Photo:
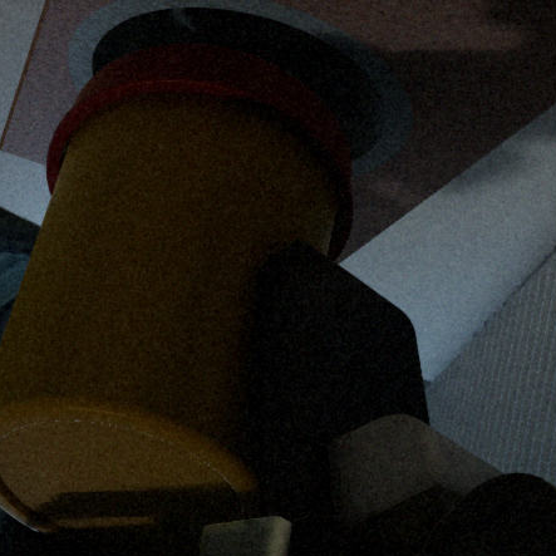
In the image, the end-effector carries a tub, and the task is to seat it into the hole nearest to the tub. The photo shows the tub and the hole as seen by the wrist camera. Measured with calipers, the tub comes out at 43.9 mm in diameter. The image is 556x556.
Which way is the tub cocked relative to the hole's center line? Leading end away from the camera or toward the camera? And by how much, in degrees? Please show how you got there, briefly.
If it were straight, the tub would be seen about 63° from end-on
It's seen about 45° from end-on
Its back end leans 63 - 45 = 18° toward the camera, so its leading end points away from the camera
So: away, 18°
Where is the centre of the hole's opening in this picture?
[237, 100]
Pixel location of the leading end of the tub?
[209, 157]
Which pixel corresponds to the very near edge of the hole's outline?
[258, 15]
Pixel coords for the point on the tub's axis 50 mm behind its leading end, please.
[129, 444]
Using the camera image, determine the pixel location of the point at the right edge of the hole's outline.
[381, 136]
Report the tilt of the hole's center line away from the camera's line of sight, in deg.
60°
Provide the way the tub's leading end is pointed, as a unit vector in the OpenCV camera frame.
[0.19, -0.76, 0.62]
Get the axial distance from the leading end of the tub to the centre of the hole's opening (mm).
10.4 mm
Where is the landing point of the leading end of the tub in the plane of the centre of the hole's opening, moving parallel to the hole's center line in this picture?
[224, 96]
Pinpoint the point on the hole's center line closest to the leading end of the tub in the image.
[222, 161]
